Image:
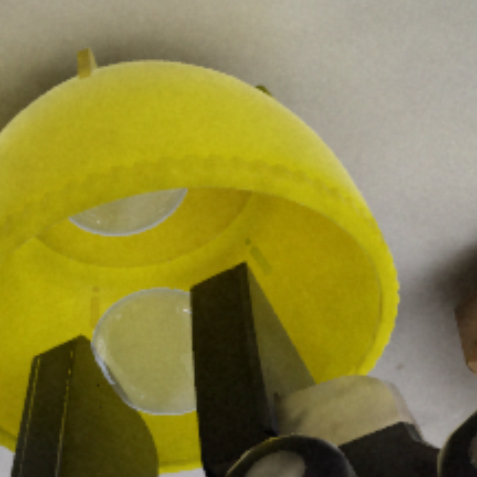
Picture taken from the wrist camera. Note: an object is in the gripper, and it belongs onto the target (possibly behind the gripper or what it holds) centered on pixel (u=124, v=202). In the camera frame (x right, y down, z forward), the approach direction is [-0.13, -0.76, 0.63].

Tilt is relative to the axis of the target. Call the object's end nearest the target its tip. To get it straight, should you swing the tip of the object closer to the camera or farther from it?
closer
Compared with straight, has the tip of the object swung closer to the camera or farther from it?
farther
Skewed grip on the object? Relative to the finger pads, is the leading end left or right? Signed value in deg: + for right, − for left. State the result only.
0
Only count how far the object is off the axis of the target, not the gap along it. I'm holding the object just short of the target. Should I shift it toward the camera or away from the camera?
I should shift it toward the camera.
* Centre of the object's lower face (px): (162, 341)
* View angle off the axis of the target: 42°
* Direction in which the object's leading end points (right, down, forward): [-0.05, -0.63, 0.78]
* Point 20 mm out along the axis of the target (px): (144, 307)
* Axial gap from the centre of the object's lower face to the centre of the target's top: 0.0190 m
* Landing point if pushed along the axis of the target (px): (143, 242)
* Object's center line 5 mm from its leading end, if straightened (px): (168, 370)
